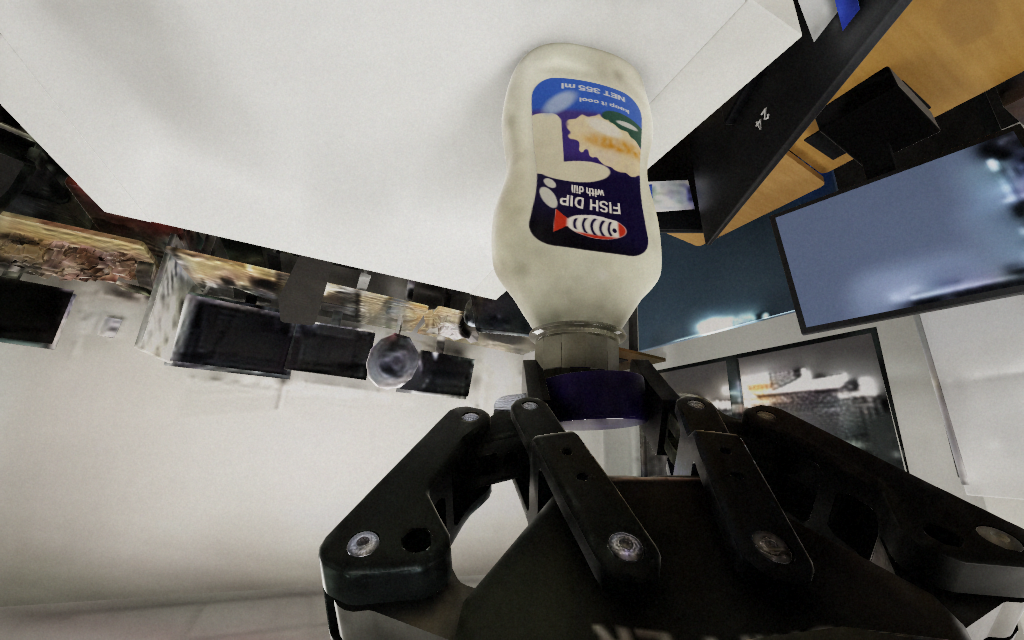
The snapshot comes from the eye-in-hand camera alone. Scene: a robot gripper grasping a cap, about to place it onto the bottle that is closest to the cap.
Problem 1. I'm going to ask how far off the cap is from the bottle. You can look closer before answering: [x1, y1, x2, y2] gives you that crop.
[480, 310, 670, 500]
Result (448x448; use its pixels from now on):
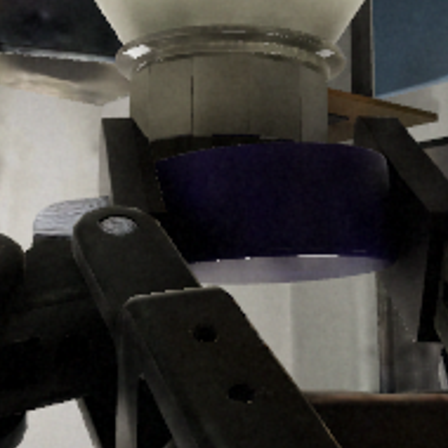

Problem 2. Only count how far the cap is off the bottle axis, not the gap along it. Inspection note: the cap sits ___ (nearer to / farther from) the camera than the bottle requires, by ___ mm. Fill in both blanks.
Nearer to, 6.1 mm

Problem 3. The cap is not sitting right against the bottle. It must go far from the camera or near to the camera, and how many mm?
Far from the camera, by 6.1 mm.

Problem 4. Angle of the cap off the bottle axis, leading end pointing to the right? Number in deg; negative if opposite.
-4.7

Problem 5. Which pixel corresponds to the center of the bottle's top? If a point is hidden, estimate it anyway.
(227, 156)

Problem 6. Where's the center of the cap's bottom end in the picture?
(259, 168)

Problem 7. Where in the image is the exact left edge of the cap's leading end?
(137, 174)

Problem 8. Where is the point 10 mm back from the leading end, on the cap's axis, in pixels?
(264, 228)

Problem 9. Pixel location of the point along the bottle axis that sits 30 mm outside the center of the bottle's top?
(225, 335)

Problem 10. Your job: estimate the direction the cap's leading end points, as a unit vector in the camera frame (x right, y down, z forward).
[-0.01, -0.93, 0.36]

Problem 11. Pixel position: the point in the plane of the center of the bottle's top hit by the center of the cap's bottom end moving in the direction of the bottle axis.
(259, 150)
